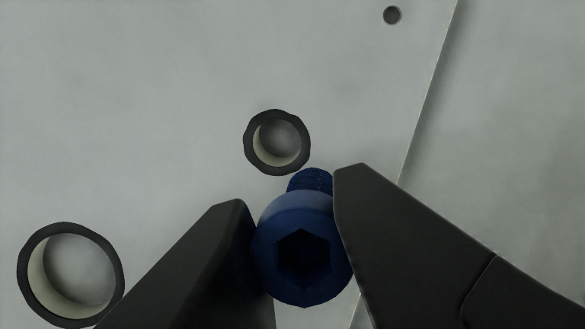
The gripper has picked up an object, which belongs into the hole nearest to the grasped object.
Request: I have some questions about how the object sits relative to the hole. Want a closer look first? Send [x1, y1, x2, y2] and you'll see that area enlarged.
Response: [190, 109, 410, 329]
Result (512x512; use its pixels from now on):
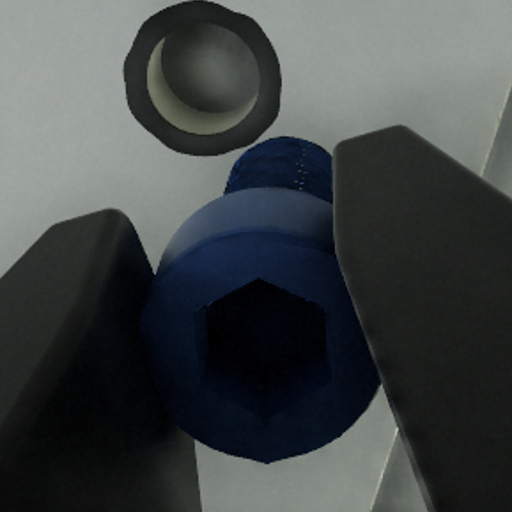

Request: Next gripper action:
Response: Tilt the object's back end 2 deg up in the image, pivoting on its leading end. Move the object 7.8 mm left and 3.9 mm up in the image. Then guide it straight in.

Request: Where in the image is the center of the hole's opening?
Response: (202, 80)

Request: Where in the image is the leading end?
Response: (286, 193)

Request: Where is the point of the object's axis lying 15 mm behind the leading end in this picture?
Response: (275, 265)

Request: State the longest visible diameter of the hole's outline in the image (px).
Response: 115

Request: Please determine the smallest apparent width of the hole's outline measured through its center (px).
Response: 111

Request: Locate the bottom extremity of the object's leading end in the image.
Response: (286, 251)

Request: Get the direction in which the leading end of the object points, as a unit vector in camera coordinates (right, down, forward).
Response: [0.07, -0.24, 0.97]

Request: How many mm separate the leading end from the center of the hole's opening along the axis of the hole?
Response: Unclear when looking along the axis: probably 14 to 28 mm. A look from the side would settle it.

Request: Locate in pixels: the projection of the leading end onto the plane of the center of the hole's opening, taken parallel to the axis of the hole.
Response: (300, 129)
